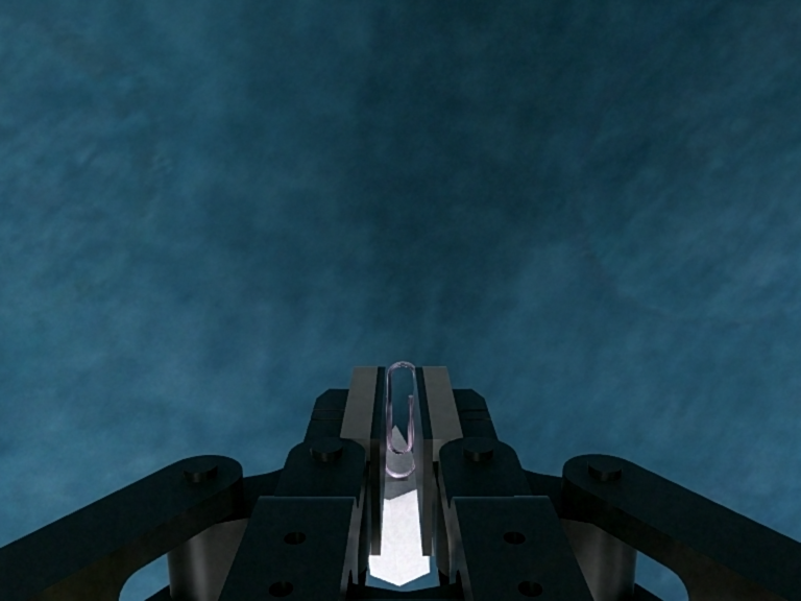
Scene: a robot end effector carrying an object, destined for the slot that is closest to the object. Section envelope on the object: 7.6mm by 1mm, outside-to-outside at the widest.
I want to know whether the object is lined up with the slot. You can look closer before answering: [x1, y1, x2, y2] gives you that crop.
[300, 310, 500, 510]
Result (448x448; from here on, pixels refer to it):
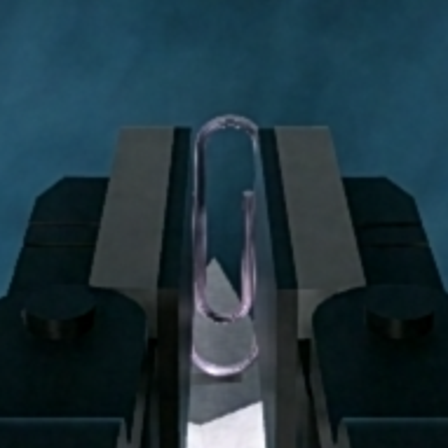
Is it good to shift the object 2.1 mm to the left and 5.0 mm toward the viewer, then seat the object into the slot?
Not yet. That move goes the wrong way. Swing the object's back end 5° to the left, pivoting on its leading end. Twist it 3° clockwise, as seen from its back end. Move the object 2.1 mm to the left and 5.0 mm away from the viewer. Then slide it straight in.
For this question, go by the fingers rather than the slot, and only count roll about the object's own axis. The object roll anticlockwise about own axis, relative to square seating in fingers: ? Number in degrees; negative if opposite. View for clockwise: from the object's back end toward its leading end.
+1
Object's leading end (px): (224, 375)
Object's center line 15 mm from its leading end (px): (224, 244)
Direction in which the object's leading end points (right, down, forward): [0.00, 0.93, 0.37]
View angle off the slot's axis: 55°
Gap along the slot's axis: 3.6 mm
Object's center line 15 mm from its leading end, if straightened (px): (209, 244)
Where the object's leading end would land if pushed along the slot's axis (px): (227, 405)
